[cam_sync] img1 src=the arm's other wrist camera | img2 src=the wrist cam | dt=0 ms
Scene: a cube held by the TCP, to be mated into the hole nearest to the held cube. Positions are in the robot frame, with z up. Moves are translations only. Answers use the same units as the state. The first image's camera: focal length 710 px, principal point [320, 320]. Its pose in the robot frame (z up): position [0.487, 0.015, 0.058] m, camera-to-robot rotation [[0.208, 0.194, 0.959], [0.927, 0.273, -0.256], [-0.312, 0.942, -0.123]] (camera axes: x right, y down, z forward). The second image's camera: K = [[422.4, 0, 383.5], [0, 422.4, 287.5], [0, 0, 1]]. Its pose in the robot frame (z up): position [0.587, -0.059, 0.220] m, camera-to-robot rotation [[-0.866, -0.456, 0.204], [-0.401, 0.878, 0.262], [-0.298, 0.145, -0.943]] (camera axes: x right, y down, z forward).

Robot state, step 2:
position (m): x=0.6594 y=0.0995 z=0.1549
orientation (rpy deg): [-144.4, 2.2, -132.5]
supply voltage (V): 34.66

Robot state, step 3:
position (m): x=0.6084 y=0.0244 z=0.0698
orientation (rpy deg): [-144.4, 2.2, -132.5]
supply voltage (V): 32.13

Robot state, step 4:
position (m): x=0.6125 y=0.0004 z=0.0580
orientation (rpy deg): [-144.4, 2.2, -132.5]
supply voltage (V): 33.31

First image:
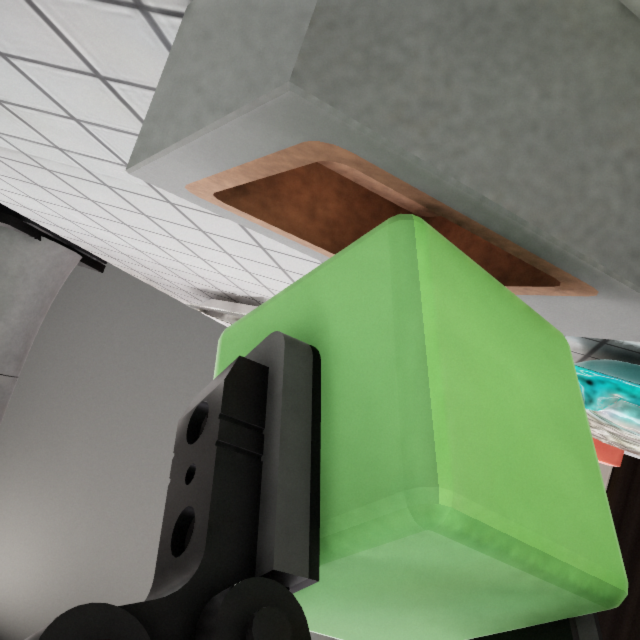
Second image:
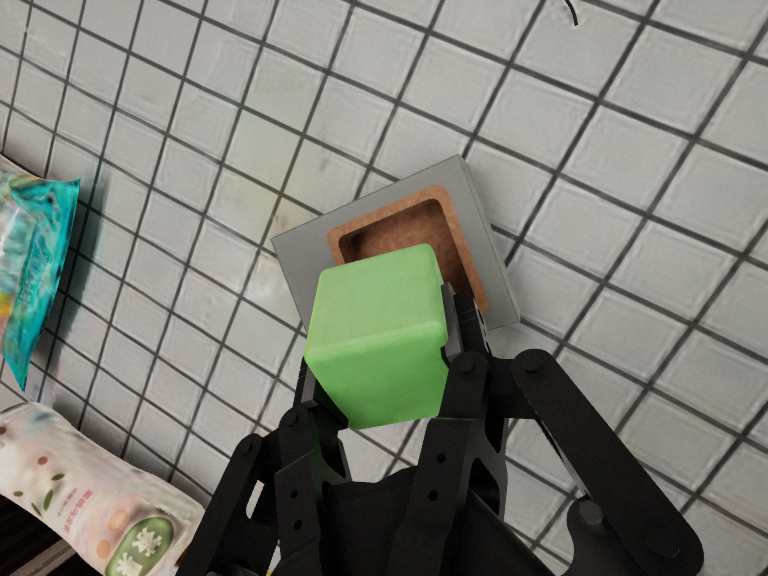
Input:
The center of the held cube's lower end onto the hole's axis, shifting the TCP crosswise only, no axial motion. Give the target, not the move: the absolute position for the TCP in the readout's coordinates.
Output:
x=0.6151 y=-0.0090 z=0.0580
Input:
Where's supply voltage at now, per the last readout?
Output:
33.31 V
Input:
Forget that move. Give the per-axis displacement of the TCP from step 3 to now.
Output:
x=0.0041 y=-0.0240 z=-0.0118
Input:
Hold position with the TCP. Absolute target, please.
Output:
x=0.6125 y=0.0004 z=0.0580
